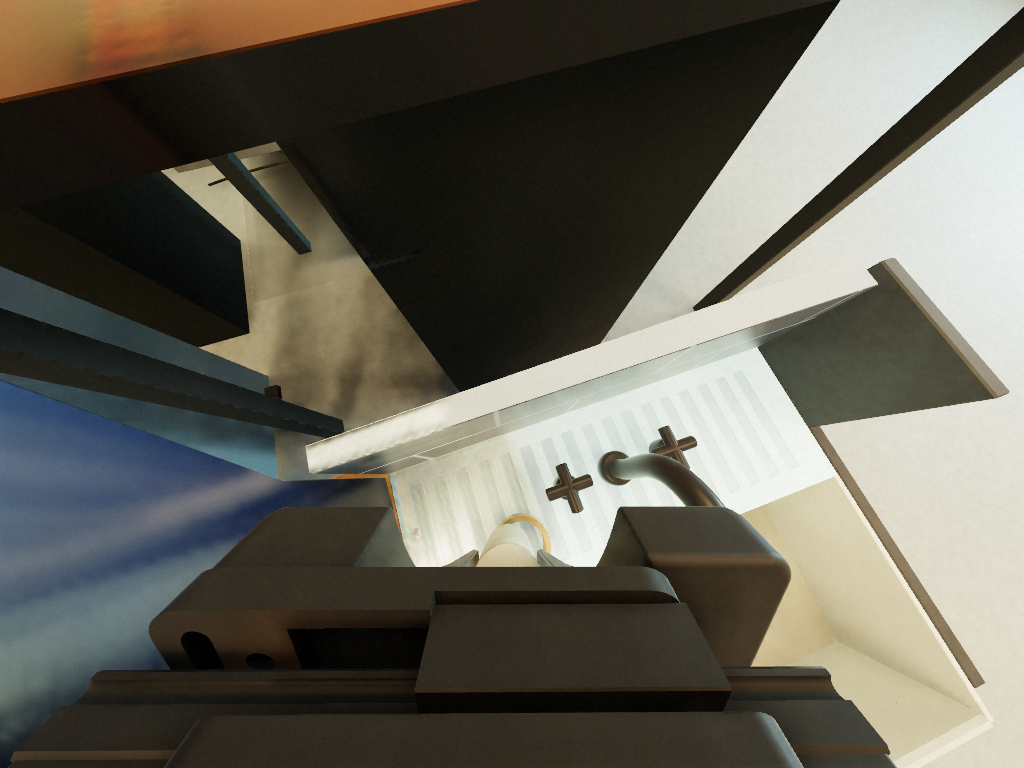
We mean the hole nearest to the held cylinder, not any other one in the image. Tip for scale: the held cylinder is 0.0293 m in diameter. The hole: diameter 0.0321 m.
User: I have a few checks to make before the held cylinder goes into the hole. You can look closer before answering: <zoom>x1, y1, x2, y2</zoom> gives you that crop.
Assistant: <zoom>430, 480, 560, 610</zoom>
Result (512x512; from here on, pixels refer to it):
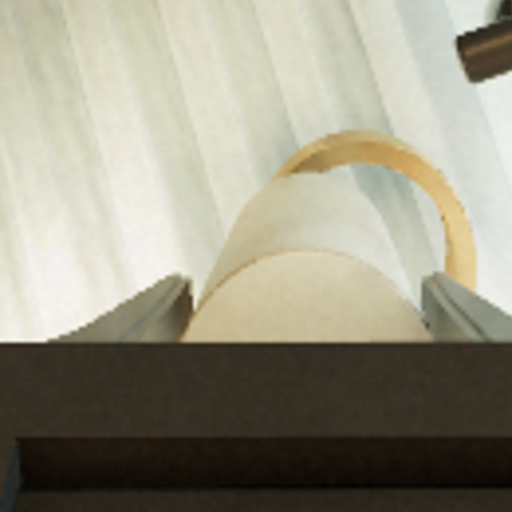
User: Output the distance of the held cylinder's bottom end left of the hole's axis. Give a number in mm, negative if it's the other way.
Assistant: 9.6
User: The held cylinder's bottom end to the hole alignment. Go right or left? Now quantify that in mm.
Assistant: 9.6 mm right
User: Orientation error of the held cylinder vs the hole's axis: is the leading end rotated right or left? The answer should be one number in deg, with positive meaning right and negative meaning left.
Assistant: 0.1
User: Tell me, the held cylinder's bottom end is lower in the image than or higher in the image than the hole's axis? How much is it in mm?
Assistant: 0.7 mm higher
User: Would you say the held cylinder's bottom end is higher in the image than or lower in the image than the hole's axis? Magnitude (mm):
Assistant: 0.7 mm higher
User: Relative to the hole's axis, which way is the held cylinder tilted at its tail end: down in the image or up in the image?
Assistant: Up
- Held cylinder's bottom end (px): (308, 264)
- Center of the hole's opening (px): (363, 263)
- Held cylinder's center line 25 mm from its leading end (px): (308, 291)
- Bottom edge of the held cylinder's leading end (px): (308, 362)
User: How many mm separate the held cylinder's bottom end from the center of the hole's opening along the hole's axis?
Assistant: Hard to tell when looking along the axis: roughly 0 to 17 mm. A look from the side would settle it.
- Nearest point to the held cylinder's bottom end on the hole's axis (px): (364, 268)
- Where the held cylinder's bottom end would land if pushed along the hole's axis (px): (308, 259)
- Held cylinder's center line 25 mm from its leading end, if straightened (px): (308, 302)
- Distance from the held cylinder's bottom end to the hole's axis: 9.7 mm
